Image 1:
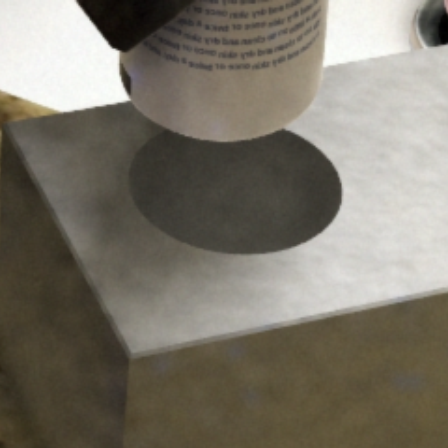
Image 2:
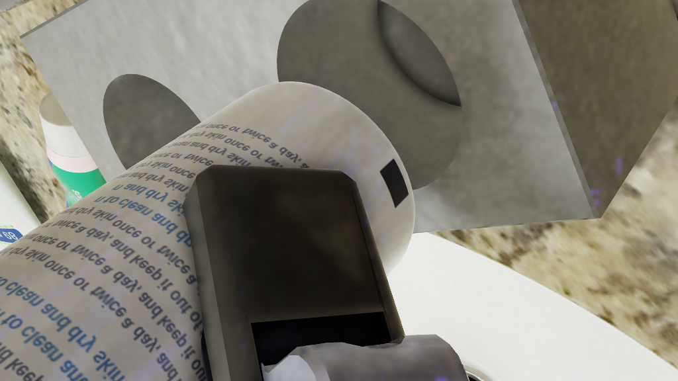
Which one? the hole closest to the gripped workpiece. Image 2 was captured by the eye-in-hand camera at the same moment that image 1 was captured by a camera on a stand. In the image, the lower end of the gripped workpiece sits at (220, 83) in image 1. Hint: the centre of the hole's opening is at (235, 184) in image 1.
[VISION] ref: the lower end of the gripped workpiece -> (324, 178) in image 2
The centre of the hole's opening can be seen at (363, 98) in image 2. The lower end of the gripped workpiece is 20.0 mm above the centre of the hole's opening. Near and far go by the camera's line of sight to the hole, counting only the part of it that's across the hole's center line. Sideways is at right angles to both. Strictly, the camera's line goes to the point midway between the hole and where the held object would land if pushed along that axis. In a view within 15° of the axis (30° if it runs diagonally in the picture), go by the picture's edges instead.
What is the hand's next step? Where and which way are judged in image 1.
Tilt the gripped workpiece's back end 3° farther from the camera, pivoting on its leading end. Move the gripped workpiece 5 mm right and 4 mm closer to the camera. Then slide it straight in.
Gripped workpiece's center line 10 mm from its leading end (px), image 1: (222, 41)
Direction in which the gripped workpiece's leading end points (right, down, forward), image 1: [-0.09, 0.71, 0.70]
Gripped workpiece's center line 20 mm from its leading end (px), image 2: (251, 240)
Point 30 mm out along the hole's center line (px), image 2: (261, 179)
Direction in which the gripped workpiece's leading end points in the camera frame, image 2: [0.54, -0.48, 0.69]
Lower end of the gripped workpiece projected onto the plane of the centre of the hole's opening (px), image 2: (386, 123)
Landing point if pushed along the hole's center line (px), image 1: (212, 167)
